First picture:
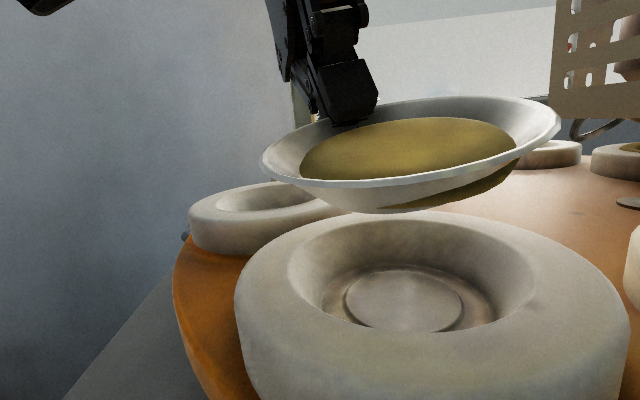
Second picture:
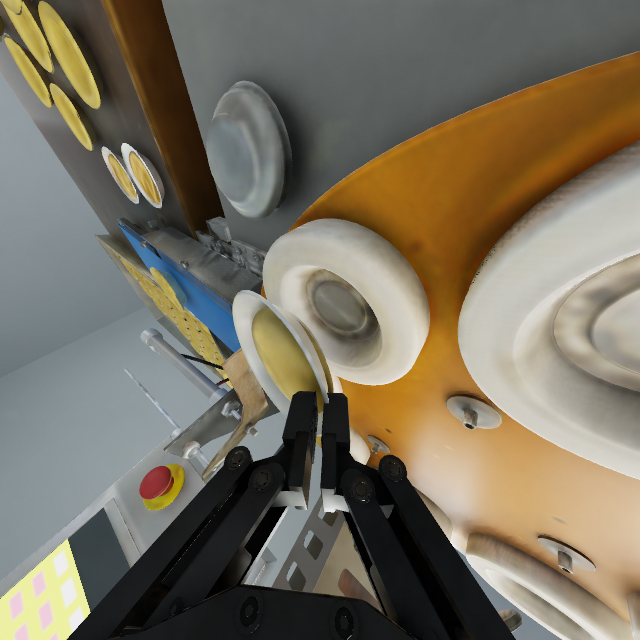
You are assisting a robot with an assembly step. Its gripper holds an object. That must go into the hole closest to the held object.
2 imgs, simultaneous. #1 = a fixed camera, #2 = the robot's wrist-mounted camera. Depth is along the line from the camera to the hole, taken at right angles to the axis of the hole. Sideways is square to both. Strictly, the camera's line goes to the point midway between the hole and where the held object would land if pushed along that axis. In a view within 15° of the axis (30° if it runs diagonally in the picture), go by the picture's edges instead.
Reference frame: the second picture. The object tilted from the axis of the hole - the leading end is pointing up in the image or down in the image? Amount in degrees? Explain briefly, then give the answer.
Leading end at [296, 351]
10 mm back along its center line: [280, 361]
If it were straight, that would be at [283, 364]
The difference has a component of 4.1 px up in the image
At about 2.05 px/mm, that's 4.1 / 2.05 = 2.0 mm
Its rear end leans asin(2.0 / 10) = 12° that way, so its leading end points down in the image
Final answer: 12° down

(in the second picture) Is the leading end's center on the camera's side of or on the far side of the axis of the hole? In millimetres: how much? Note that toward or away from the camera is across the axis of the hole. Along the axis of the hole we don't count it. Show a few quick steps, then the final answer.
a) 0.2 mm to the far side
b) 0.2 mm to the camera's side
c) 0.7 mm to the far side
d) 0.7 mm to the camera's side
The second picture: leading end at [296, 351], hole at [325, 322]
The first picture: leading end at [394, 175], hole at [399, 256]
Let g be the gap along the axis, d the offset away from the second picture's camera, and s the offset downward in the second picture
s ≈ 0.4 mm
In the second picture it looks 21.2 mm out along the axis: 0.82 g + 0.58 d = 21.2
In the first picture it looks -0.6 mm across the axis (right is positive): 0.98 d + 0.19 s = -0.6
Solving: g = 26.3 mm, d = -0.7 mm
Final answer: d
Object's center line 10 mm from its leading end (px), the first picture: [391, 143]
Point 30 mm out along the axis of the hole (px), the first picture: [396, 164]
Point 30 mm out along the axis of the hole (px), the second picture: [290, 355]
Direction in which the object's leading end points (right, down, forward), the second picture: [0.72, -0.40, 0.57]
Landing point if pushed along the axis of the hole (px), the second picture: [326, 322]
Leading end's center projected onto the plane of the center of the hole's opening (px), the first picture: [397, 255]

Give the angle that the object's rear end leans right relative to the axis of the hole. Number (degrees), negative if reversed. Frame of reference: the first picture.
-3

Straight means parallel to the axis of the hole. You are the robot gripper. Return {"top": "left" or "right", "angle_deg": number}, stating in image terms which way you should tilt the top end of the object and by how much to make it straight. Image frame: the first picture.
{"top": "right", "angle_deg": 3}
